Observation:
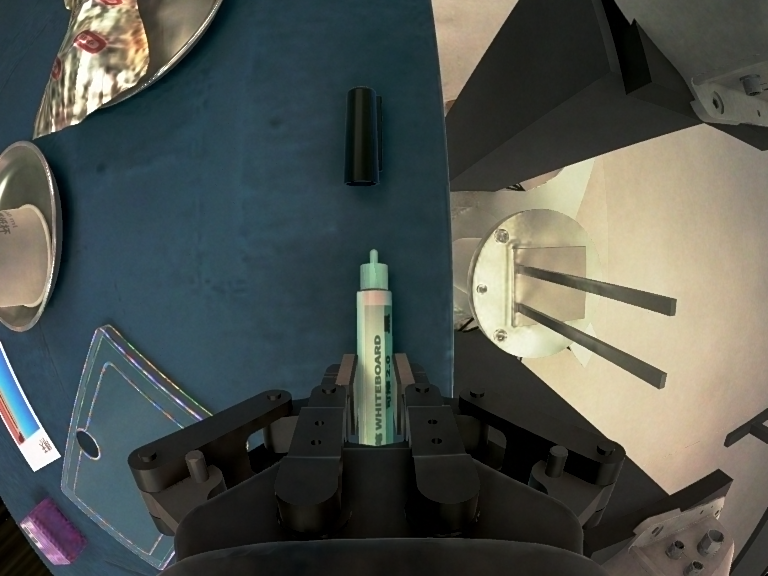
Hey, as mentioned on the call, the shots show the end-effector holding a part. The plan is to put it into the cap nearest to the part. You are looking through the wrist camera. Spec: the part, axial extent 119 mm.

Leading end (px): [373, 249]
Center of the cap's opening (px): [361, 183]
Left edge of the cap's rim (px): [345, 184]
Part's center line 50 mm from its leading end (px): [375, 357]
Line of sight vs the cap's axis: 81°
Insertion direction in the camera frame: [-0.01, -0.99, -0.14]
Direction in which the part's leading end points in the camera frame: [-0.01, -0.99, 0.12]
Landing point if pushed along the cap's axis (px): [373, 185]

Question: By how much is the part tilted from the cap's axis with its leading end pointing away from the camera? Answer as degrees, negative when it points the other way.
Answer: 15

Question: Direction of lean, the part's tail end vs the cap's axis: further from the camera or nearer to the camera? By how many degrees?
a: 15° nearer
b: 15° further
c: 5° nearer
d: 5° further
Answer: a

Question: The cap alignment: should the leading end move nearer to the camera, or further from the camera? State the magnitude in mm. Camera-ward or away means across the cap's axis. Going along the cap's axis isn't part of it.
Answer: Can't tell exactly from this view: somewhere between 8.0 mm nearer and 5.0 mm further. A closer look or another angle would help.

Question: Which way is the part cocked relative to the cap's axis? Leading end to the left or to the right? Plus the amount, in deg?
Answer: 0°
